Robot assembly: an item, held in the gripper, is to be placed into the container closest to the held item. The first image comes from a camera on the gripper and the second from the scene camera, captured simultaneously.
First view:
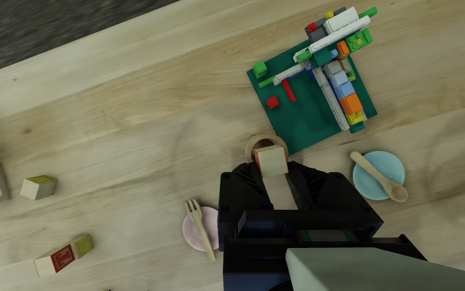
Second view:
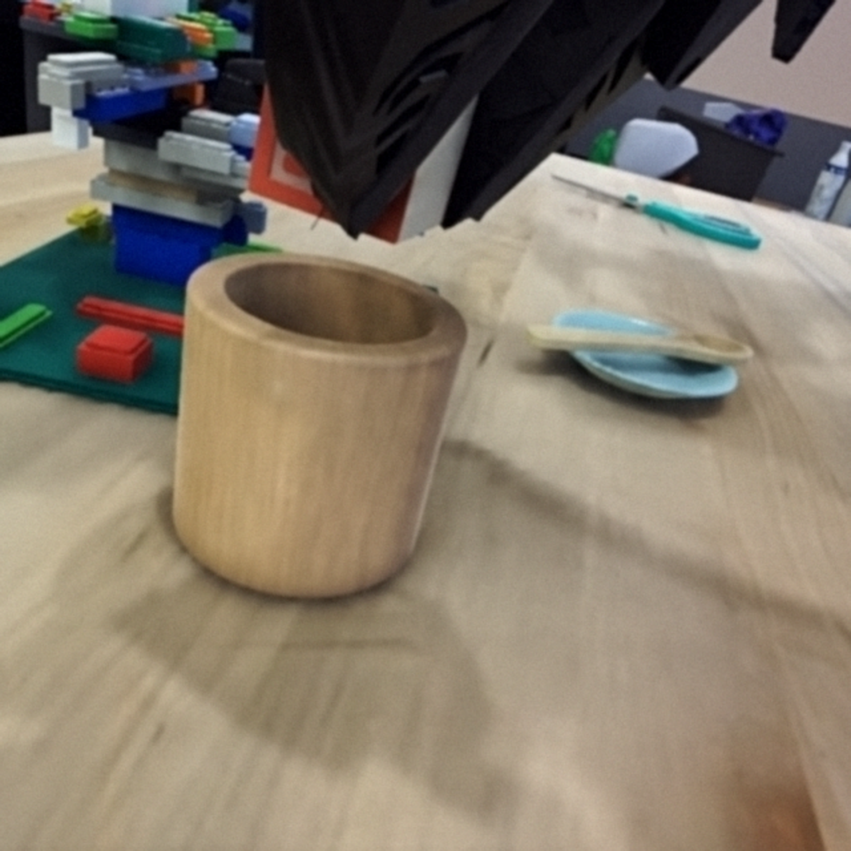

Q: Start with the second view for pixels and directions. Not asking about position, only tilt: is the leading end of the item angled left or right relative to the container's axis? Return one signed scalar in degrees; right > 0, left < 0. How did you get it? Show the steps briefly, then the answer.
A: Leading end at (351, 209)
10 mm back along its center line: (364, 156)
If it were straight, that would be at (360, 156)
The difference has a component of 3.8 px right
At about 5.43 px/mm, that's 3.8 / 5.43 = 0.7 mm
Its rear end leans asin(0.7 / 10) = 4° that way, so its leading end points left
Final answer: -4

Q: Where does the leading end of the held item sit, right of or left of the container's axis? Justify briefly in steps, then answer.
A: Leading end at (351, 209), container at (333, 297)
Gap along the axis ≈ 19.6 mm
Pushed straight in, it lands at (336, 304)
Its miss has a component of 3.9 px right
Scale that way ≈ 4.89 px/mm
Offset = 3.9 / 4.89 = 0.8 mm
Final answer: Right

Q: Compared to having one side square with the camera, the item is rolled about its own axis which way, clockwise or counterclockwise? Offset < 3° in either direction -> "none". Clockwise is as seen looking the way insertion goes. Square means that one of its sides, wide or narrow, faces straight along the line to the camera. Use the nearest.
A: Clockwise

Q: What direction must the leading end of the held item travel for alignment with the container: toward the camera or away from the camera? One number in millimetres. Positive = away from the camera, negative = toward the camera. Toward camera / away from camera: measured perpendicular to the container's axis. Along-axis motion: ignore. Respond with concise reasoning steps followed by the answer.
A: Leading end at (351, 209), container at (333, 297)
Gap along the axis ≈ 19.6 mm
Pushed straight in, it lands at (336, 304)
Its miss has a component of 6.3 px toward the camera
Scale that way ≈ 1.68 px/mm
Offset = 6.3 / 1.68 = 3.8 mm
Final answer: 3.8

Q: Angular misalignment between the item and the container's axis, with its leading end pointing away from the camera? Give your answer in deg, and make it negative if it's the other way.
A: -2

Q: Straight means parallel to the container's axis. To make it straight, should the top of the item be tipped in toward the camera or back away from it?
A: It should be tipped 2 degrees in toward the camera.
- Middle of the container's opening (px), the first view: (267, 154)
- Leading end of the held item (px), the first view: (267, 158)
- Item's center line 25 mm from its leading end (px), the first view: (272, 162)
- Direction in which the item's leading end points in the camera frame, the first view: [0.00, -0.09, 1.00]
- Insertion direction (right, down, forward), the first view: [0.06, -0.05, 1.00]
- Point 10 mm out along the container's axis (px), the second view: (340, 251)
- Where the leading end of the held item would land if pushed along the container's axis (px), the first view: (265, 156)

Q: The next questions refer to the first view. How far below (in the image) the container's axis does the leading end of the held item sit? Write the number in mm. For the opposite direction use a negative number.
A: 2.7

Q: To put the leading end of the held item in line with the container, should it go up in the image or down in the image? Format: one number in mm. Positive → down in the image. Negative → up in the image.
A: -2.7
